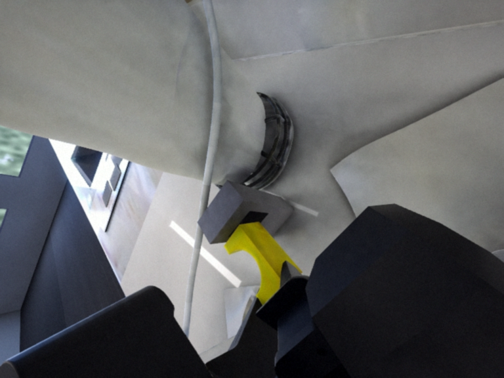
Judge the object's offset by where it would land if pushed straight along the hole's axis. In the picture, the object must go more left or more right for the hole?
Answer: More right
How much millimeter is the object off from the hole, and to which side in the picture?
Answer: 11.4 mm to the left
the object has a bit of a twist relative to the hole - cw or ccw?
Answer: ccw
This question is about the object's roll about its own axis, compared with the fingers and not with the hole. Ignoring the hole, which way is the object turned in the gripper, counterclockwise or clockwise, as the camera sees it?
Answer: It's turned counterclockwise in the gripper.
